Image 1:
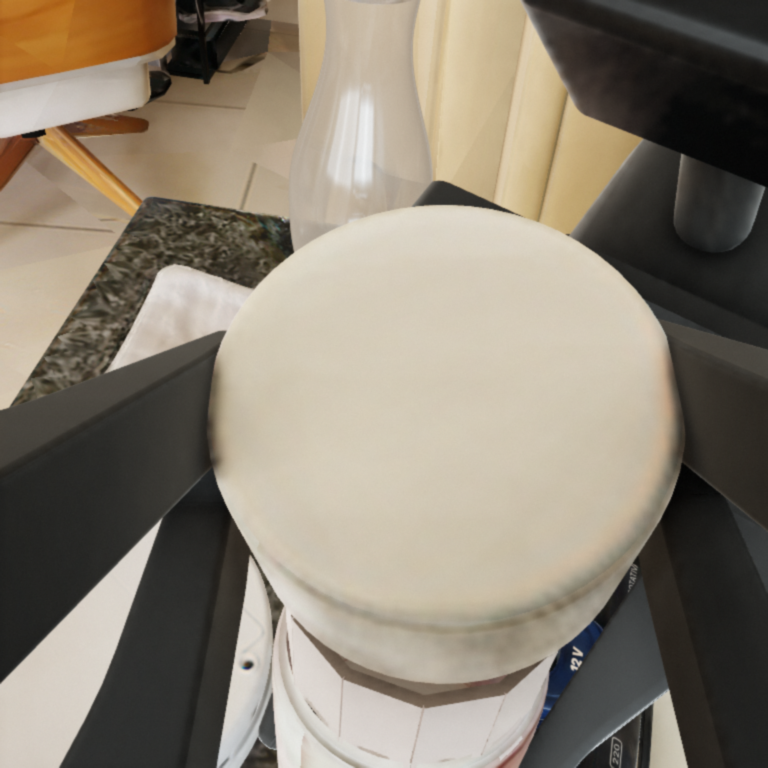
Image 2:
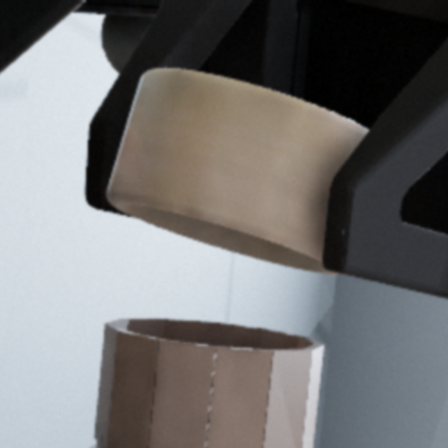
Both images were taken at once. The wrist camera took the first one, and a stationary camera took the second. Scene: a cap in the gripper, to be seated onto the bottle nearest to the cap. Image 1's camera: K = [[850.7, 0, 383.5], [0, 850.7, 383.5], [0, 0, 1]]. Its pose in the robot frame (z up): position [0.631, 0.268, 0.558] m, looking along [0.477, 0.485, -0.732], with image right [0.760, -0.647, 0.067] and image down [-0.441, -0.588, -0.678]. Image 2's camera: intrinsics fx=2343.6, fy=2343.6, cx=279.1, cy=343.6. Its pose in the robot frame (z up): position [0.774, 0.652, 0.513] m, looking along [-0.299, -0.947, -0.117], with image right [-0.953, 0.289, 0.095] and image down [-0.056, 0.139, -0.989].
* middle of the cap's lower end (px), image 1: [440, 487]
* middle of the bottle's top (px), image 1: [429, 561]
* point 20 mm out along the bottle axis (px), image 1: [450, 456]
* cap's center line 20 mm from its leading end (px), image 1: [442, 395]
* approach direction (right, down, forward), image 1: [-0.07, 0.68, 0.73]
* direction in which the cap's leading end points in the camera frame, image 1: [0.05, 0.49, 0.87]
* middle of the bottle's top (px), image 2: [214, 333]
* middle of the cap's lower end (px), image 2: [225, 240]
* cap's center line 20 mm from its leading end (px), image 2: [262, 117]
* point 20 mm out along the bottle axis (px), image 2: [226, 205]
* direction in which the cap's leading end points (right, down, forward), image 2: [-0.29, 0.96, -0.05]
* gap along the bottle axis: 15 mm
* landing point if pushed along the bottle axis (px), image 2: [216, 333]
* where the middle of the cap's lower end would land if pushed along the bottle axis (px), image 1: [426, 561]
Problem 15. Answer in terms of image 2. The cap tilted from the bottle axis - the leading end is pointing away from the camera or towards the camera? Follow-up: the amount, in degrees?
towards, 9°
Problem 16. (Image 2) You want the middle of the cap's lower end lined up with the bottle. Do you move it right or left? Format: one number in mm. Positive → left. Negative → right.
0
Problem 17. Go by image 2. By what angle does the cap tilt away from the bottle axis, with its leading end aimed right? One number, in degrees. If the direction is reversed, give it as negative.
-12
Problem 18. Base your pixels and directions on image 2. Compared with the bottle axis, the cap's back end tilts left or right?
right
